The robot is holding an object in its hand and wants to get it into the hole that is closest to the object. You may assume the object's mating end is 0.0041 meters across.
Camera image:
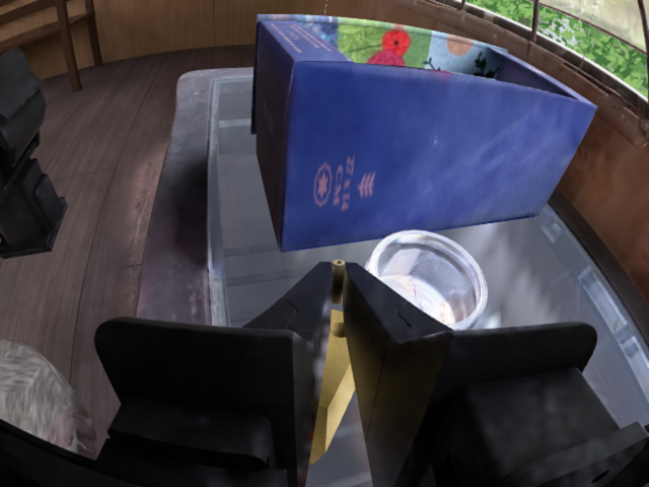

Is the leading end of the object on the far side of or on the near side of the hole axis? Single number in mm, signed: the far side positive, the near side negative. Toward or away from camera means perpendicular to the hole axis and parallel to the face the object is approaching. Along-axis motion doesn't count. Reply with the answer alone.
-5.8

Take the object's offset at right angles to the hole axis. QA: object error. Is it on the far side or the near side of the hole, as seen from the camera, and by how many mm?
Near side, 5.8 mm

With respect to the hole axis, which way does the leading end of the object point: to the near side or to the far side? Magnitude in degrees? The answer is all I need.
1 degree to the far side

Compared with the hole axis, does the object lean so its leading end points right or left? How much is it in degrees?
1 degree left
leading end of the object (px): [336, 300]
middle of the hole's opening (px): [341, 329]
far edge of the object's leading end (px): [336, 297]
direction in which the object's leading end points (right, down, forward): [-0.04, 0.89, 0.46]
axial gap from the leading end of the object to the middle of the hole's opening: 18.2 mm
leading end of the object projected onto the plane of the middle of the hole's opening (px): [333, 339]
